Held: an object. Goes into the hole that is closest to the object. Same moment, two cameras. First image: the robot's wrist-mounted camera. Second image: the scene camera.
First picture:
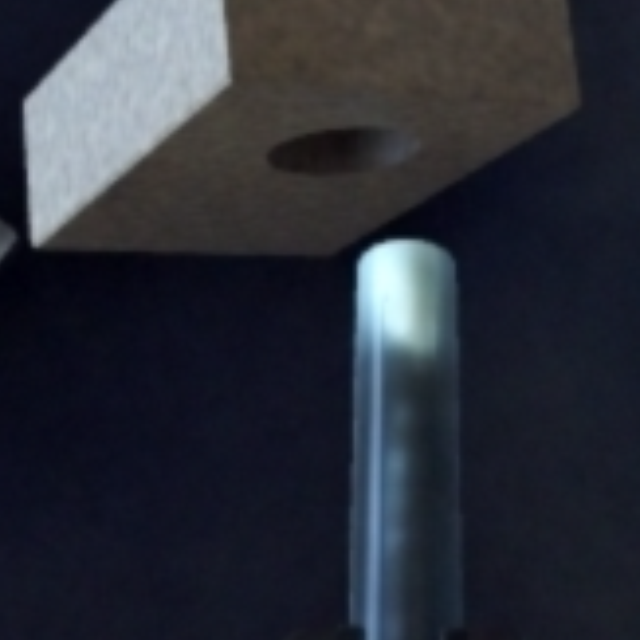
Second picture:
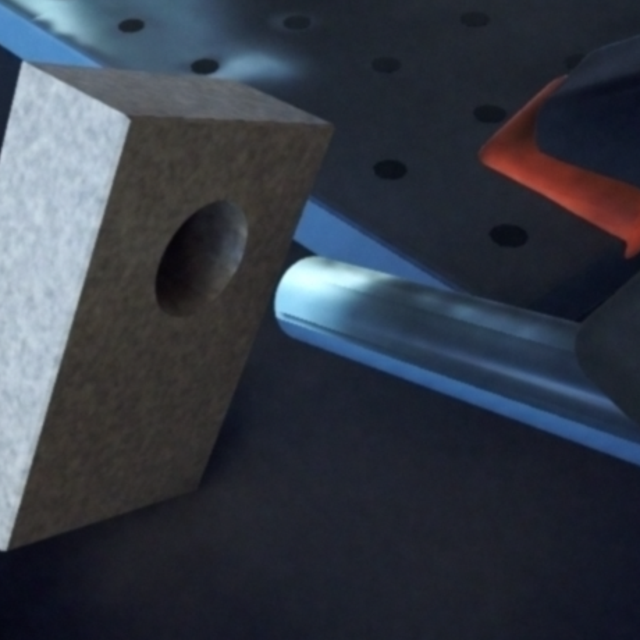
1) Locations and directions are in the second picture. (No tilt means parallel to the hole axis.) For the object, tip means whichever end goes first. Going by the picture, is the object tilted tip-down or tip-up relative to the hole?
tip-down

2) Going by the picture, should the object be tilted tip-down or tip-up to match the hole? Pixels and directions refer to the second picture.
tip-up

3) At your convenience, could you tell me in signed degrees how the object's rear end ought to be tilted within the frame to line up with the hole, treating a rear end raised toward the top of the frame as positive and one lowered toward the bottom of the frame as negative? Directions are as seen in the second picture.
-8.7°

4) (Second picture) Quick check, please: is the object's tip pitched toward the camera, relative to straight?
No

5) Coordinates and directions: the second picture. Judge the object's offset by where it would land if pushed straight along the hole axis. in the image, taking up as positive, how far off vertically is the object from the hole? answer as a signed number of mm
+3 mm

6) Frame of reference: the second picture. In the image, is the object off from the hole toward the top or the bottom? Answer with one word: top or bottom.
top

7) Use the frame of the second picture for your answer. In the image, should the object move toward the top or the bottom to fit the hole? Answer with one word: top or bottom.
bottom

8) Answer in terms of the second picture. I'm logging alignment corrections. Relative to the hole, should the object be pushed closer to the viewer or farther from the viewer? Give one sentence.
It should be pushed closer to the viewer.

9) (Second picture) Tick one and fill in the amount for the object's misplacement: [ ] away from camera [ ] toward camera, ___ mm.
Away from camera, 5 mm
